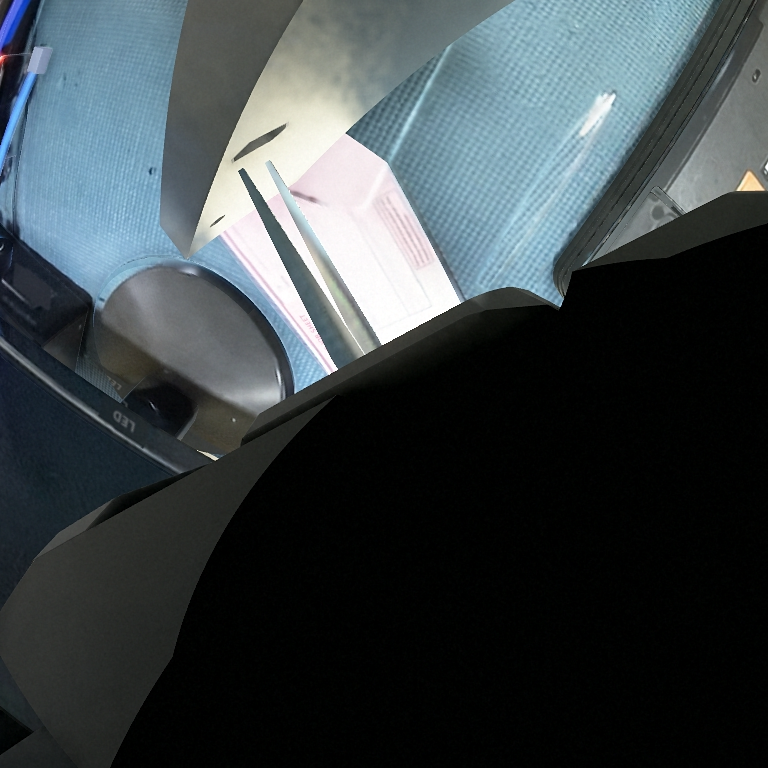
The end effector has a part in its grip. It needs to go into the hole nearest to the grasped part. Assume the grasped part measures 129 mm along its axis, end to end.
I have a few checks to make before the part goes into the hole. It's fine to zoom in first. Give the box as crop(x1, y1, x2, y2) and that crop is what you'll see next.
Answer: crop(170, 70, 350, 250)
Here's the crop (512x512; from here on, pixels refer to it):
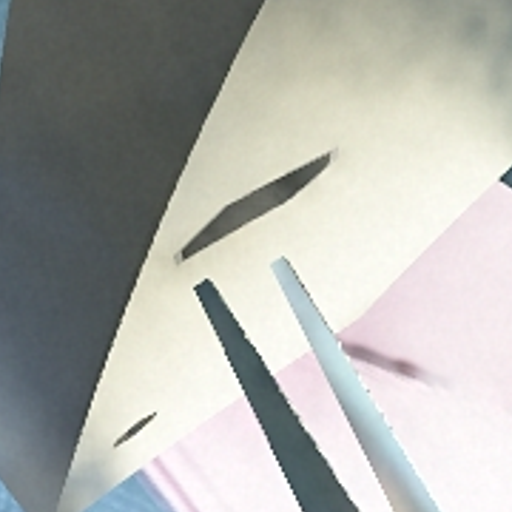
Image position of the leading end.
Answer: (239, 270)
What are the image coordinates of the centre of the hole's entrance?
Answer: (256, 204)
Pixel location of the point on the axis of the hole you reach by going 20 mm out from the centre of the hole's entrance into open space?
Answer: (386, 377)
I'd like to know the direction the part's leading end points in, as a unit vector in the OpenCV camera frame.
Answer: [-0.49, -0.85, -0.17]
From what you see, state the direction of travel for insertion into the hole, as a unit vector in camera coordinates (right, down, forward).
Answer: [-0.55, -0.73, -0.41]
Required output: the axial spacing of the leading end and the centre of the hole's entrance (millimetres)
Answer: 4
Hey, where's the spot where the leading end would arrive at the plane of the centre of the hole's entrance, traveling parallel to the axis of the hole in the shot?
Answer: (213, 235)
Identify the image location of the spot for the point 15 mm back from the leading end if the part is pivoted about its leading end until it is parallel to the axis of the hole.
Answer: (337, 401)
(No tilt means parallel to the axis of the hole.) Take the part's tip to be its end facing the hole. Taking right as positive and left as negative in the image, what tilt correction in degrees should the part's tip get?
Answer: -6°
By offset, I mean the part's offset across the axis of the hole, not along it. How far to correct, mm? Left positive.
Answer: -5 mm
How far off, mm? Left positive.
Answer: 5 mm
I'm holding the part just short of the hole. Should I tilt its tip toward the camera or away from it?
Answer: Toward the camera.
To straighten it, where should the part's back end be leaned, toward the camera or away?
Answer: It should be leaned away from the camera.
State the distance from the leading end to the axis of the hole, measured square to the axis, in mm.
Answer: 5
